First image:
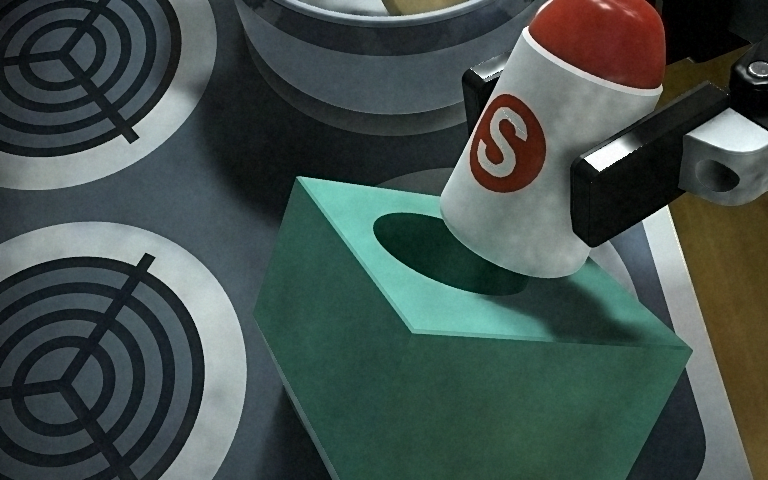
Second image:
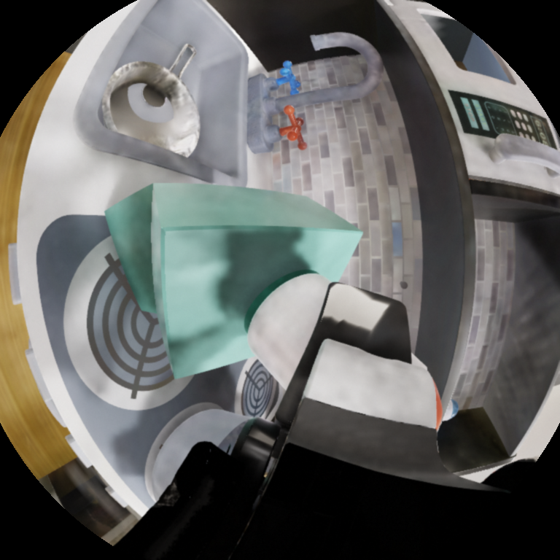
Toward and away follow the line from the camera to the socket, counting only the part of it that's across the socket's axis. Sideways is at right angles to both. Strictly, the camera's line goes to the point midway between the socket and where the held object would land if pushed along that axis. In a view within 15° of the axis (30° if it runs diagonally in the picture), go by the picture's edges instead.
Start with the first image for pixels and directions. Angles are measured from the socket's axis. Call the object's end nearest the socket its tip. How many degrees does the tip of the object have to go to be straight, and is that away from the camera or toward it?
6°, toward the camera
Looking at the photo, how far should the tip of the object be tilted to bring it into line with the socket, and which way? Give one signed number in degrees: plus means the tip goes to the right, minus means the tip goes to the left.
2°
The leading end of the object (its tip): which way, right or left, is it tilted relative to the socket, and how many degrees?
Left, 2°
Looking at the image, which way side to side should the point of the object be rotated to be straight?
Right
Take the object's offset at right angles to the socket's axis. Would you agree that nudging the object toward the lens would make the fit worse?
Yes
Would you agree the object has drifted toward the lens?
Yes
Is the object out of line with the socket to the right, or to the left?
right
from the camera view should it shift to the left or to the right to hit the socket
to the left
